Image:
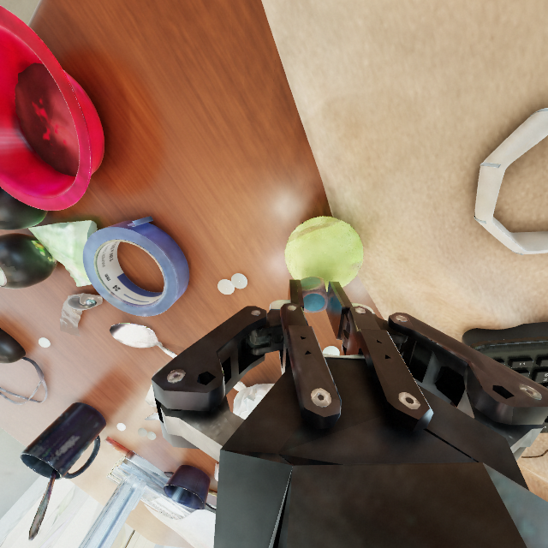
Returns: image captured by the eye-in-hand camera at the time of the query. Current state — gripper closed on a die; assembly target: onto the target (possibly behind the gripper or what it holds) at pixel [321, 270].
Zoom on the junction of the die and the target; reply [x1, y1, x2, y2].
[260, 220, 360, 320]
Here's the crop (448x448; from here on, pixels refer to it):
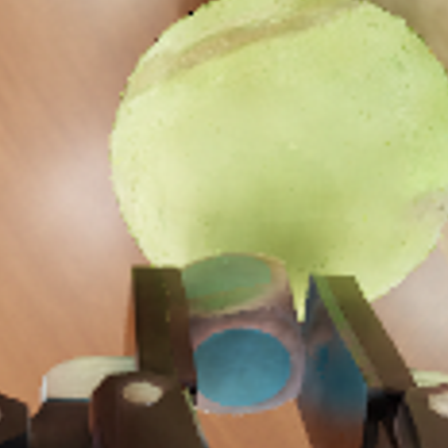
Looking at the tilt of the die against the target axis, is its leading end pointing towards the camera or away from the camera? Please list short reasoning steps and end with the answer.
If it were straight, the die would be seen about 30° from end-on
It's seen about 28° from end-on
Its back end leans 30 - 28 = 2° towards the camera, so its leading end points away from the camera
Answer: away
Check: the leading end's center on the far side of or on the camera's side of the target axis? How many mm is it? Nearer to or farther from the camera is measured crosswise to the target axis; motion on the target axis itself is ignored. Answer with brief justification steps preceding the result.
Leading end at [228, 299], target at [274, 223]
Gap along the axis ≈ 5.6 mm
Pushed straight on, it lands at [231, 283]
Its miss has a component of 66.5 px away from the camera
Scale that way ≈ 5.31 px/mm
Offset = 66.5 / 5.31 = 12.5 mm
Answer: 12.5 mm to the far side
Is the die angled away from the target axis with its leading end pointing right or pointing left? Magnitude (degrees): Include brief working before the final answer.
Leading end at [228, 299]
10 mm back along its center line: [235, 329]
If it were straight, that would be at [222, 330]
The difference has a component of 12.6 px right
At about 6.47 px/mm, that's 12.6 / 6.47 = 1.9 mm
Its back end leans asin(1.9 / 10) = 11° that way, so its leading end points left
Answer: 11° left
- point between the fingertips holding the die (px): [233, 329]
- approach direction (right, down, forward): [0.22, -0.44, 0.87]
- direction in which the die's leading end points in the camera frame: [0.03, -0.41, 0.91]
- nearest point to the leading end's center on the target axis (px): [272, 238]
